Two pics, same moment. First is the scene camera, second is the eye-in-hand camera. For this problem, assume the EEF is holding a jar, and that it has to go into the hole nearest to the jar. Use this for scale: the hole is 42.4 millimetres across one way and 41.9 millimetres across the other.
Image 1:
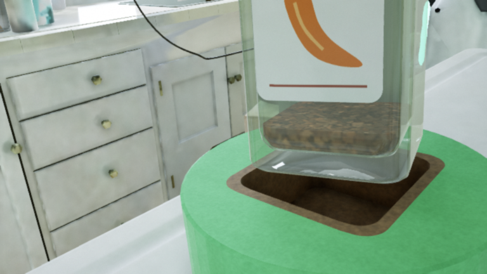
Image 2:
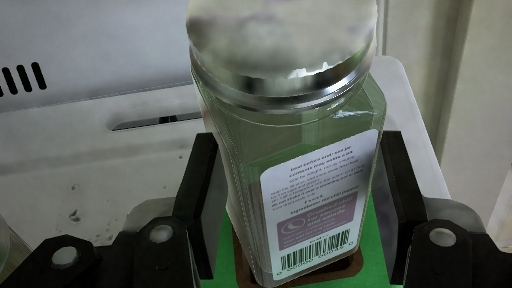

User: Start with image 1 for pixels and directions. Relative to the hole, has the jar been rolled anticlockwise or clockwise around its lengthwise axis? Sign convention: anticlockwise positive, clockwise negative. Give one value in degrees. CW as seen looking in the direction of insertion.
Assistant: 15
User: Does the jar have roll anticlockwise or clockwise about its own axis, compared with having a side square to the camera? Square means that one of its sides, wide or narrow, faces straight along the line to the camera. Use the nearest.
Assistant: Clockwise
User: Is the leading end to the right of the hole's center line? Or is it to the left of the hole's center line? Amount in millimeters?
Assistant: Right, 1.4 mm
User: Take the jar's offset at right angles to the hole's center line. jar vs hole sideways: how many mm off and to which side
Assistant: 1.4 mm, right
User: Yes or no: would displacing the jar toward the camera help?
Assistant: Yes
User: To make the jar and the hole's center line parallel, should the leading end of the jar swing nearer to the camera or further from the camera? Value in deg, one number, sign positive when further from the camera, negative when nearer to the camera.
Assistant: 7
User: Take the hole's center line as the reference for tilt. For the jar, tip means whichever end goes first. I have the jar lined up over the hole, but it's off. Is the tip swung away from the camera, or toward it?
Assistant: Toward the camera.
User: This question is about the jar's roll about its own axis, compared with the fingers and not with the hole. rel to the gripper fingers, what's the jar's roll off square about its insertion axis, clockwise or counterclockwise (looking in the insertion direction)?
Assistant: counterclockwise
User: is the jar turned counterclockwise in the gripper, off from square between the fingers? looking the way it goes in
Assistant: yes
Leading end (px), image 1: (340, 155)
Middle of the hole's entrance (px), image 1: (335, 171)
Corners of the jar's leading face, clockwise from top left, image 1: (246, 172), (297, 132), (422, 139), (405, 189)
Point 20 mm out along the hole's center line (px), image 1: (334, 106)
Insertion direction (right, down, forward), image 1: [0.08, 0.92, 0.38]
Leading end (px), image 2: (290, 226)
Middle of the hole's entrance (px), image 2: (292, 228)
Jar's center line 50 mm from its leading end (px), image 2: (286, 153)
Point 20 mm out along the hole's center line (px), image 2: (286, 200)
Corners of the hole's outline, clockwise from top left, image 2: (236, 194), (332, 177), (356, 267), (245, 286)
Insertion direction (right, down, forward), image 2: [0.16, 0.65, 0.75]
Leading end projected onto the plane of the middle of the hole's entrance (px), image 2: (291, 233)
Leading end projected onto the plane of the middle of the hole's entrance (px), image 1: (339, 169)
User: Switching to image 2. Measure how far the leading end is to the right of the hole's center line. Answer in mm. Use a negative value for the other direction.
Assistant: -0.5
